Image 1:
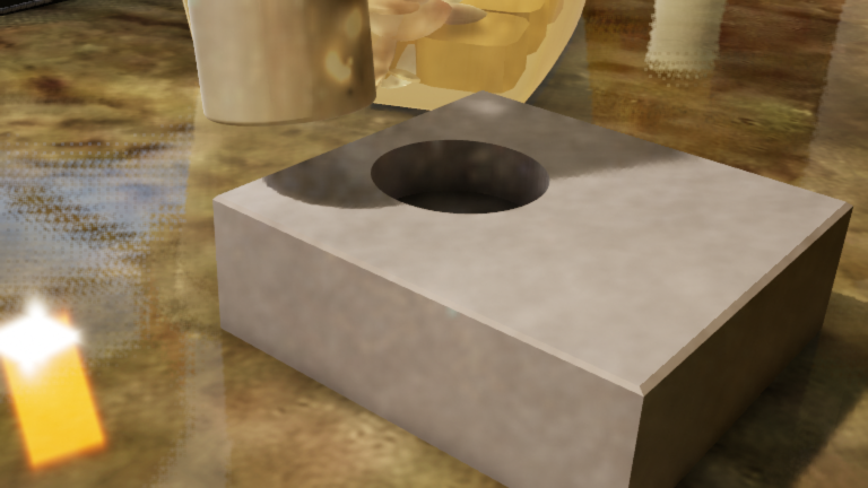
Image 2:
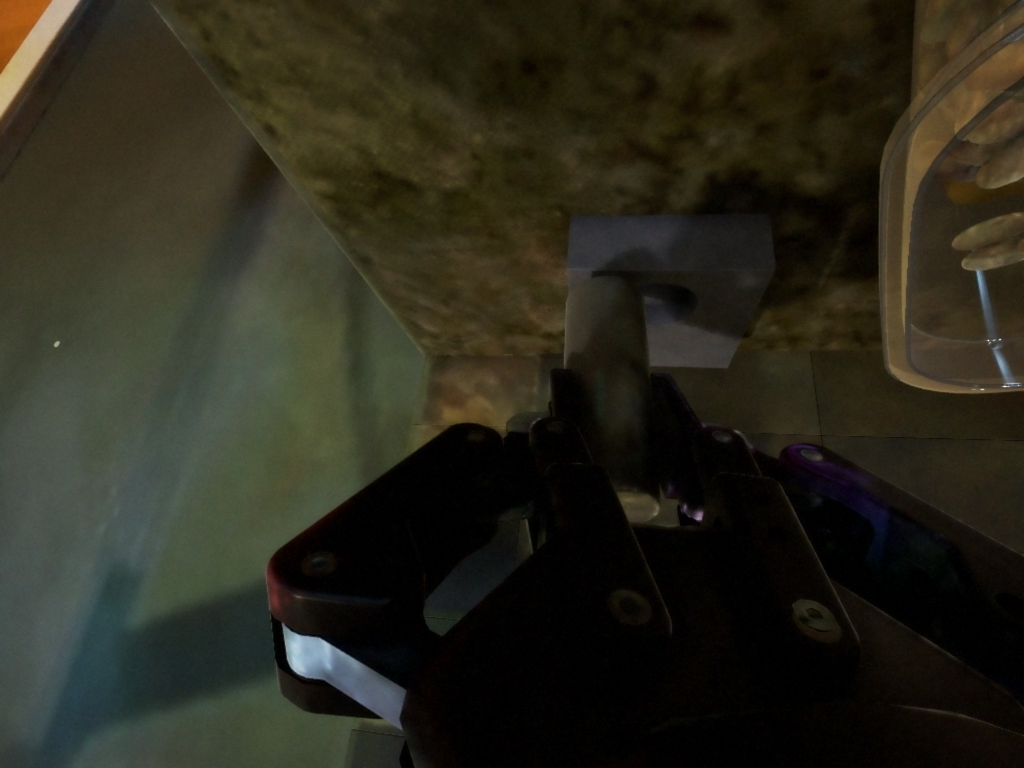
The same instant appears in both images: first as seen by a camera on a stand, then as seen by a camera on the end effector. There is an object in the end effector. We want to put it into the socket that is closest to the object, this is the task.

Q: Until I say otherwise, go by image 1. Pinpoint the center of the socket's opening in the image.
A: (460, 174)
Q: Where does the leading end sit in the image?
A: (291, 107)
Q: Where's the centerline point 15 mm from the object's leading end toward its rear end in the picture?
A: (280, 12)
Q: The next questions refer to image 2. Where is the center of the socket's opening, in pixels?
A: (657, 305)
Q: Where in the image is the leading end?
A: (605, 303)
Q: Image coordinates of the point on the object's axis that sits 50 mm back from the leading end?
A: (607, 423)
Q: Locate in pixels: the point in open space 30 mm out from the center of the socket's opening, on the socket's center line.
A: (657, 374)
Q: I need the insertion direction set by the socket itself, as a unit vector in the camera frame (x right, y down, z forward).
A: [0.10, -0.91, 0.40]
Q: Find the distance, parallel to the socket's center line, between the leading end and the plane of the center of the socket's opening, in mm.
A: 12 mm
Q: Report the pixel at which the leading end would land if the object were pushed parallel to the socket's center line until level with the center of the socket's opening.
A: (606, 275)
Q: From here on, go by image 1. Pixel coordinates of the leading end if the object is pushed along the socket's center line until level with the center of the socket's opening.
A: (293, 175)
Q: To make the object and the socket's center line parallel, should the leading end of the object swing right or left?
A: left
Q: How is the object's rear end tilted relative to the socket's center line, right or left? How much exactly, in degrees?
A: left, 6.2°
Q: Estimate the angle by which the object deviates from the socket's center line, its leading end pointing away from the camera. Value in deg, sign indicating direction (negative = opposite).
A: -9.1
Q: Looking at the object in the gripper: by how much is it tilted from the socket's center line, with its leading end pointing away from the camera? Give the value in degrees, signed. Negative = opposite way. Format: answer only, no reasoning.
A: -9.1
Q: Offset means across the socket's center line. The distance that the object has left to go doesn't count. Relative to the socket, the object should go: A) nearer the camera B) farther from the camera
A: B
